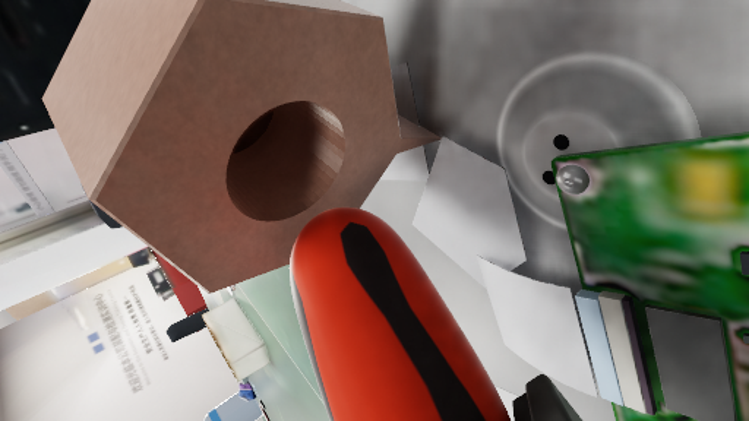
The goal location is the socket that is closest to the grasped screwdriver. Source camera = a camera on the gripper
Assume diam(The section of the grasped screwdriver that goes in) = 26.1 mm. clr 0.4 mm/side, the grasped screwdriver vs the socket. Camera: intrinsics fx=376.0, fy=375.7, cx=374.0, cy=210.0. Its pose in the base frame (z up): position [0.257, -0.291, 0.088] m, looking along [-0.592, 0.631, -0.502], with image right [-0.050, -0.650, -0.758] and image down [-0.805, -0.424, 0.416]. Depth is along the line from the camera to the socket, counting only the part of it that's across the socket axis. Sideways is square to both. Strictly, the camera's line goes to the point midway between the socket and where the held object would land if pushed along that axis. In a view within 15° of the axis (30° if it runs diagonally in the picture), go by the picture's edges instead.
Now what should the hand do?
Swing the grasped screwdriver's back end 17° up in the image, pivoting on its leading end. Shift the grasped screwdriver 4 mm up in the image and 14 mm toward the camera. Then slide it straight in.

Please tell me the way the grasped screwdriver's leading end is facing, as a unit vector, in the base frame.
[0.26, 0.93, -0.27]

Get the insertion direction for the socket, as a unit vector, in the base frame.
[0.15, 0.99, 0.00]

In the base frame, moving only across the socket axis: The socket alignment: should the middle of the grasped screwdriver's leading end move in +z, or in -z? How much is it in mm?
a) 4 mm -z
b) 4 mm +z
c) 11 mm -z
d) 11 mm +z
b

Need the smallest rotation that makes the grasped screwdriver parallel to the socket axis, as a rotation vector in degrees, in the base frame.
[15, -2, 7]
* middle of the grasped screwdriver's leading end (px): (329, 224)
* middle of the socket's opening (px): (291, 165)
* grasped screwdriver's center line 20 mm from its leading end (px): (365, 301)
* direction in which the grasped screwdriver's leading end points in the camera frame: [-0.41, -0.71, 0.56]
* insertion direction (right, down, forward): [-0.65, -0.54, 0.54]
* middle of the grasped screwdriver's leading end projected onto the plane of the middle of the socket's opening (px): (312, 209)
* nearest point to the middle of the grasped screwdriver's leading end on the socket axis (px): (309, 181)
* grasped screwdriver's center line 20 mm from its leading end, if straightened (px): (389, 282)
